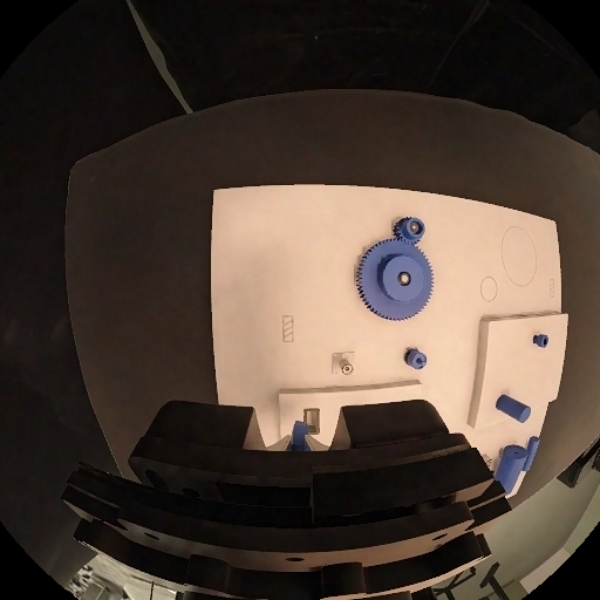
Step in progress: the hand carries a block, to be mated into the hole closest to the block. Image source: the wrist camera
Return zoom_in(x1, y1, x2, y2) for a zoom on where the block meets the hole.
zoom_in(240, 360, 360, 480)
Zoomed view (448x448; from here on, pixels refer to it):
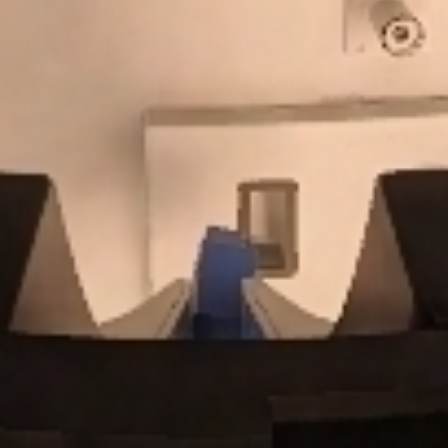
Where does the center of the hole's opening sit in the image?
(267, 230)
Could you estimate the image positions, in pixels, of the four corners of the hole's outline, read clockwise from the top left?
(249, 191), (286, 189), (285, 268), (250, 269)
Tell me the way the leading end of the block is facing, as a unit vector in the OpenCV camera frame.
[-0.02, 0.04, 1.00]
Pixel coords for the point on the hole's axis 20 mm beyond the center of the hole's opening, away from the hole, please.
(273, 278)
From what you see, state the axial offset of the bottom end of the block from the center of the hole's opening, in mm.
26.3
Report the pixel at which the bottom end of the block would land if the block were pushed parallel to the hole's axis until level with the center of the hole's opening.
(213, 207)
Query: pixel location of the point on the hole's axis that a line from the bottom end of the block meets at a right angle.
(276, 295)
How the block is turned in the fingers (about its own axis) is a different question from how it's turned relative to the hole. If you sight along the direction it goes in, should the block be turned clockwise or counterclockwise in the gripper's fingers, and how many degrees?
Counterclockwise, 13 degrees
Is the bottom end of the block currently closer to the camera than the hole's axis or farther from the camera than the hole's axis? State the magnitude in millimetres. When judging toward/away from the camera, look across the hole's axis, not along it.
6.6 mm closer
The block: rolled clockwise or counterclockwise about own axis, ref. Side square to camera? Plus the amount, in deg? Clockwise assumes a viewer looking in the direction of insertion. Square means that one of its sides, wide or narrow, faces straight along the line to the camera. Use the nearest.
14 degrees clockwise
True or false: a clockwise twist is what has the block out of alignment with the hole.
True
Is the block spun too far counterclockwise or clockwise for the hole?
Clockwise
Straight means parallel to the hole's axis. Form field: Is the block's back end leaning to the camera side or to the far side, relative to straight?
The back end leans 4° to the camera side.
